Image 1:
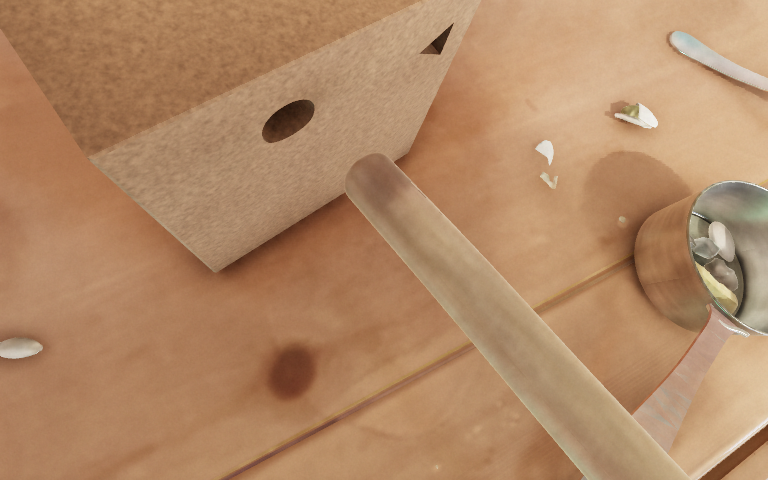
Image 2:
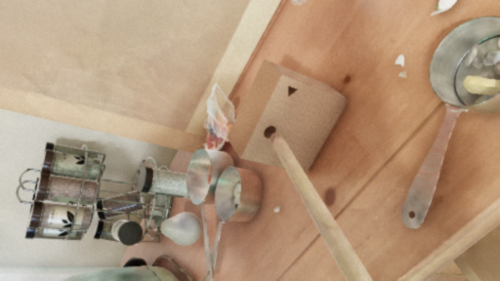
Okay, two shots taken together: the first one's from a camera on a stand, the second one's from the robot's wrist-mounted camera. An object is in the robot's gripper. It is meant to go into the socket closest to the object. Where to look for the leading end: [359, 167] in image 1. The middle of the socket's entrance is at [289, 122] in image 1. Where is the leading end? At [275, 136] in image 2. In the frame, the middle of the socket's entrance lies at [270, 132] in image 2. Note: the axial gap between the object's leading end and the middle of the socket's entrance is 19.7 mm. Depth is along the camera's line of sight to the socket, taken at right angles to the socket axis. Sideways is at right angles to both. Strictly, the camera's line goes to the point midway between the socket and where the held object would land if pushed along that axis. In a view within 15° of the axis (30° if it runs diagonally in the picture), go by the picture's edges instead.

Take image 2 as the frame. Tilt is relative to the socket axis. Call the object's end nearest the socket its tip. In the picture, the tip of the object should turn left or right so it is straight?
left
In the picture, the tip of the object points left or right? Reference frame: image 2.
right
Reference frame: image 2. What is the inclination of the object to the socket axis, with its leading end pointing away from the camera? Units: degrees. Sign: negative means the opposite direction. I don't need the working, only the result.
9.3
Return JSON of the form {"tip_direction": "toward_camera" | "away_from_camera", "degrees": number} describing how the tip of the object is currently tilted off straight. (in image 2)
{"tip_direction": "away_from_camera", "degrees": 9.3}
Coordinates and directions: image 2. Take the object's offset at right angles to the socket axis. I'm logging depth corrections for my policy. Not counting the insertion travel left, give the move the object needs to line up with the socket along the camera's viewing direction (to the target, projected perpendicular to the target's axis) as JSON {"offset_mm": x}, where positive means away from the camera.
{"offset_mm": 7.5}
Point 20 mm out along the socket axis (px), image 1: [341, 191]
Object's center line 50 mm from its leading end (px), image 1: [539, 366]
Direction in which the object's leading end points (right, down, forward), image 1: [-0.62, -0.72, 0.30]
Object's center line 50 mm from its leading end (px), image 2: [290, 164]
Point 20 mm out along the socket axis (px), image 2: [278, 142]
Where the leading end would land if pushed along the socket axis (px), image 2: [266, 126]
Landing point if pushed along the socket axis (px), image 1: [304, 96]
